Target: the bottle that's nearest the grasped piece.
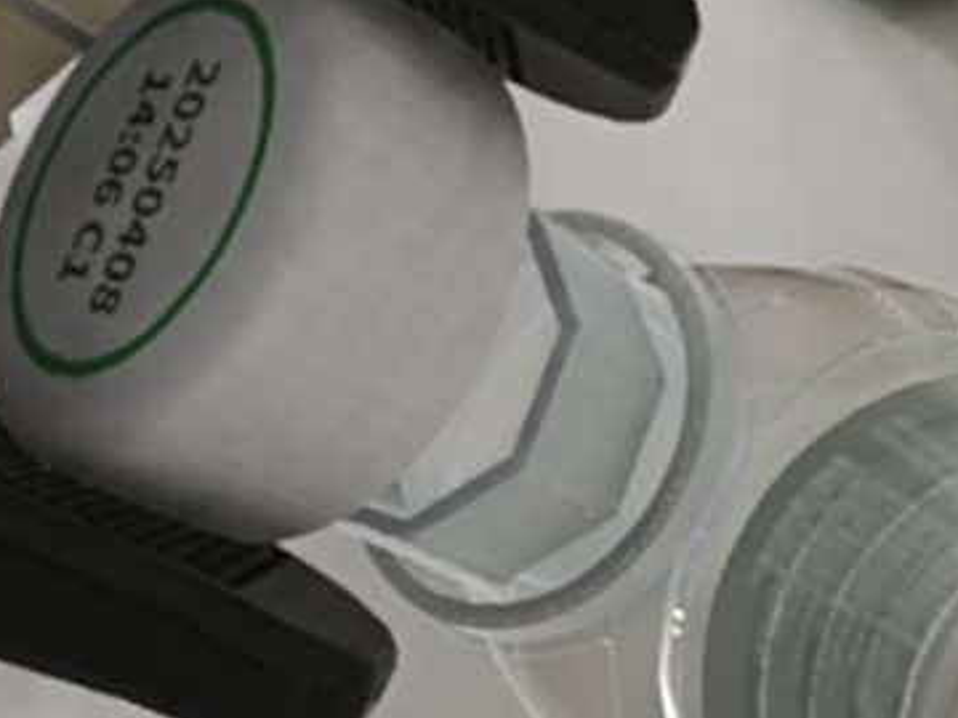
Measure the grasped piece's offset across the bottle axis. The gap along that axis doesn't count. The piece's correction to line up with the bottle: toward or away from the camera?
Away
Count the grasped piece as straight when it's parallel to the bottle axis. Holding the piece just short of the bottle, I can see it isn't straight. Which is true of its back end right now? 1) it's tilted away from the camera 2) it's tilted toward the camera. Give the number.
1
